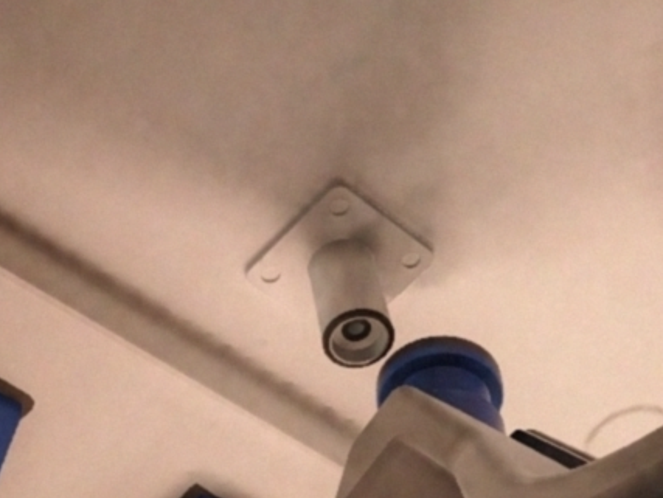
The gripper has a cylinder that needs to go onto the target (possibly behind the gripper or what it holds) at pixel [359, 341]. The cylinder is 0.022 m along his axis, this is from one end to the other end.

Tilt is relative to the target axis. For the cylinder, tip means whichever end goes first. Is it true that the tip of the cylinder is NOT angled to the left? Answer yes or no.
yes
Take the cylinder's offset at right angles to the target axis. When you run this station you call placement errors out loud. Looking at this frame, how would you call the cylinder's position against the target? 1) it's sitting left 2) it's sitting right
2
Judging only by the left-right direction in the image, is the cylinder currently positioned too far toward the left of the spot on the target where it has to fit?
No
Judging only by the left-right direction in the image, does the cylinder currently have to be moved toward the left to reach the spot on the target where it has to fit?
Yes
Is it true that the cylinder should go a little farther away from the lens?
No
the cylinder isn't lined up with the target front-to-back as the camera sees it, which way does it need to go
forward, toward the camera
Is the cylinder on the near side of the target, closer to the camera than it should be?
No
